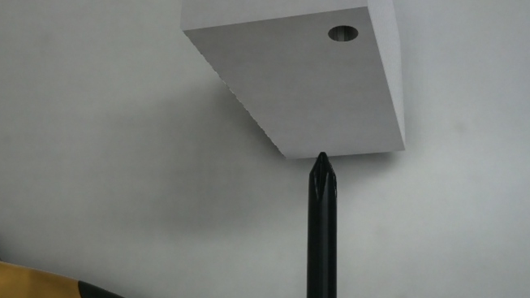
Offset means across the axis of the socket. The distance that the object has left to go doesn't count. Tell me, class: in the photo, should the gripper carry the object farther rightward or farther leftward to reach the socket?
It should carry it farther rightward.

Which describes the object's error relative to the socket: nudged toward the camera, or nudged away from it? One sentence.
It's nudged toward the camera.

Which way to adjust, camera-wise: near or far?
Far.

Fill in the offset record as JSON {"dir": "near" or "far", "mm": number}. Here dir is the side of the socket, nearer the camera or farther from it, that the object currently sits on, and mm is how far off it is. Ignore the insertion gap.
{"dir": "near", "mm": 2.2}

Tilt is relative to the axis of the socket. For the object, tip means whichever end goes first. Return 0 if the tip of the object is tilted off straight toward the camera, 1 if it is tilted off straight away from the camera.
0

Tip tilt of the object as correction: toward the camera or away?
As correction, the tip should be tilted 3° away from the camera.
